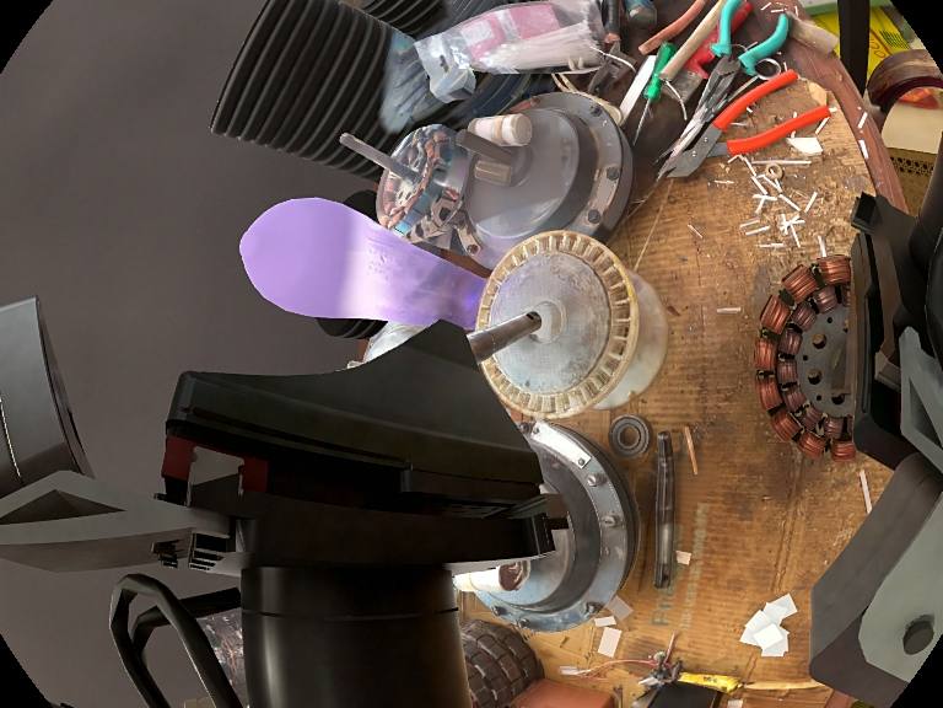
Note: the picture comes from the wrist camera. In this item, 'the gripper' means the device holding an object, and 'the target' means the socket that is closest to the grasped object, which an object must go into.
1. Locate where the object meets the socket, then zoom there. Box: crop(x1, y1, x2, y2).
crop(460, 260, 590, 390)
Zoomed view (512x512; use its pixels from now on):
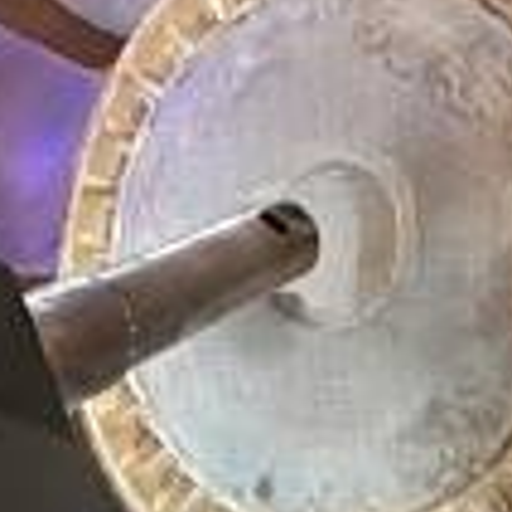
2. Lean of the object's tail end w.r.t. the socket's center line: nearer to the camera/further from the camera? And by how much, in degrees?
nearer, 17 deg
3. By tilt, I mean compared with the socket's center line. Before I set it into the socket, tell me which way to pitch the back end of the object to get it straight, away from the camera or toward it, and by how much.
Away from the camera by 17°
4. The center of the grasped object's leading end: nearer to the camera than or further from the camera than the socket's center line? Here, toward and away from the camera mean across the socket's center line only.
further
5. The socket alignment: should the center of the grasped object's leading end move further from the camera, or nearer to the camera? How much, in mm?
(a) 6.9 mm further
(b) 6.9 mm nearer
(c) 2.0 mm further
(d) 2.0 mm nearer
b
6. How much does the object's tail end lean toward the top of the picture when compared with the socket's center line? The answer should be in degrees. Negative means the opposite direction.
-15
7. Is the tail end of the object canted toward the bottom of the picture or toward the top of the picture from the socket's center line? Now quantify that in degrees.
down, 15 deg
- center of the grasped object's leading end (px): (283, 240)
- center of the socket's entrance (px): (329, 243)
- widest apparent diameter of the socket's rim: 165 px
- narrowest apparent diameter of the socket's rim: 133 px
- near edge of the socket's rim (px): (396, 259)
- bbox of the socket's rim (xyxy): [264, 161, 398, 325]
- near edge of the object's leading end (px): (321, 246)
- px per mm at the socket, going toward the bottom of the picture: 6.0
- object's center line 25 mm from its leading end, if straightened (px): (190, 218)
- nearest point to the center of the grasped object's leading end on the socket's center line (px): (317, 240)
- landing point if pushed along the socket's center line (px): (295, 243)
